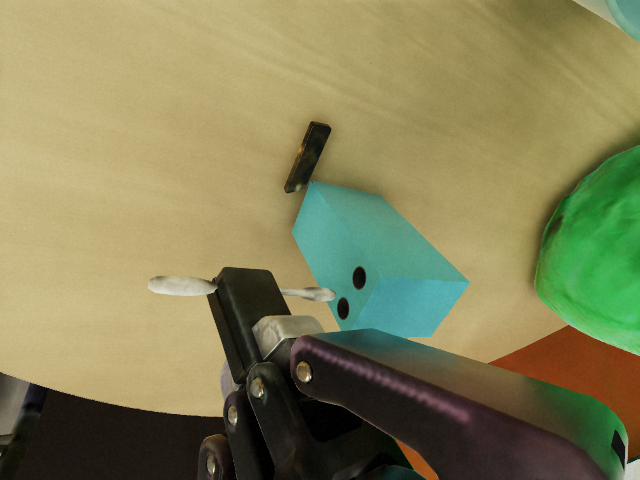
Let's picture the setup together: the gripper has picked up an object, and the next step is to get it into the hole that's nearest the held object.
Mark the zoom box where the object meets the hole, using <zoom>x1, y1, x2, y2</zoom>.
<zoom>250, 220, 360, 330</zoom>
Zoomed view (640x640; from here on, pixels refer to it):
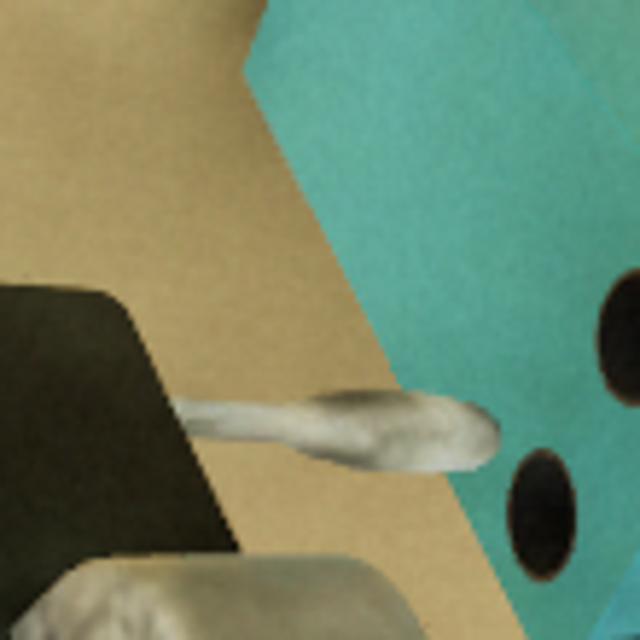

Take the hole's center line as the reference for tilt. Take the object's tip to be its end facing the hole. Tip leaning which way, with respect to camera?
Away from the camera.

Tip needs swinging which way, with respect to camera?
Toward the camera.

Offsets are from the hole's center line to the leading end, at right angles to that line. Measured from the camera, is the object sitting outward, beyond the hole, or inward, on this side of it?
Inward

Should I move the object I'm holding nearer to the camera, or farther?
I should move it farther.

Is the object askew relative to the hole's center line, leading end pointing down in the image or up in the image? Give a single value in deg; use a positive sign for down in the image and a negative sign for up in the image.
1

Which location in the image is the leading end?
[492, 437]

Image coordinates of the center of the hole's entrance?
[541, 515]

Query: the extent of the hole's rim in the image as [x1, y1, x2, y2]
[509, 454, 574, 576]

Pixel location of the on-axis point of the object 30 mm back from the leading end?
[197, 418]

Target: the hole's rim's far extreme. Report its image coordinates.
[509, 513]

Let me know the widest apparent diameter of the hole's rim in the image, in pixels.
121 px

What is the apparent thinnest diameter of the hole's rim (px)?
65 px

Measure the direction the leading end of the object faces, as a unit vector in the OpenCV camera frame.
[0.72, 0.16, 0.68]

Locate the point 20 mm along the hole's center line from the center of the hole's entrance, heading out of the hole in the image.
[323, 512]

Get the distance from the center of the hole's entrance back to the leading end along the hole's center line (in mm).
6.2 mm

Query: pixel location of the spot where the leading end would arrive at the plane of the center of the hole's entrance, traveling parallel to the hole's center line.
[556, 439]

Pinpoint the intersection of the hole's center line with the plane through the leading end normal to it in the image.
[476, 514]
